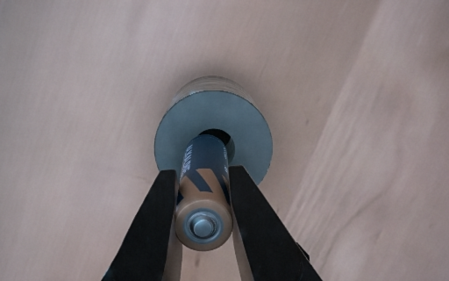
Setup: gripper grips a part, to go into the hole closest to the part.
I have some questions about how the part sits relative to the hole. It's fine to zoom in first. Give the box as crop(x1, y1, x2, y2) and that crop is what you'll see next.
crop(130, 80, 290, 240)
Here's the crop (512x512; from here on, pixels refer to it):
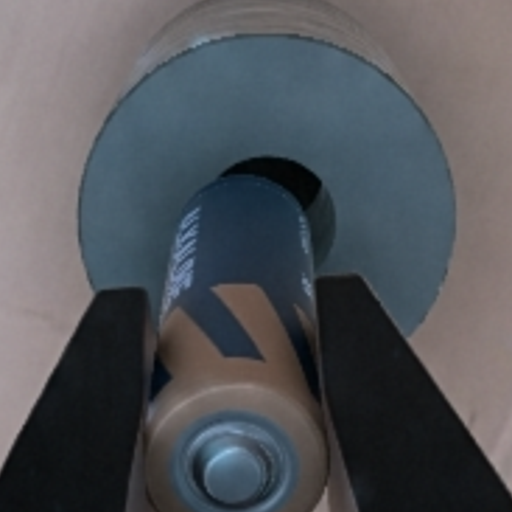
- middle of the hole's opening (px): (267, 223)
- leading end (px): (242, 237)
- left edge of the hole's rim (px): (198, 224)
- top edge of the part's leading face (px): (241, 172)
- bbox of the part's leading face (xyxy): [174, 172, 310, 300]
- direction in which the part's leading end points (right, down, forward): [-0.03, -0.32, 0.95]
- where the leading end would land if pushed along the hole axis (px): (242, 222)
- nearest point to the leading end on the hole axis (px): (268, 238)
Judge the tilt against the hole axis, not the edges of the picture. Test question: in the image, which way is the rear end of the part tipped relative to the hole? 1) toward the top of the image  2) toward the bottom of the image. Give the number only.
2
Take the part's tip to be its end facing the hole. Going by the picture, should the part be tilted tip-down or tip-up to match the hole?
tip-down
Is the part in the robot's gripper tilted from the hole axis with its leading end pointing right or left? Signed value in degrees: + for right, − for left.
0.5
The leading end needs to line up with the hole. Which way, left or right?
right
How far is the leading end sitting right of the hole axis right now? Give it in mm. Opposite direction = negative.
-3
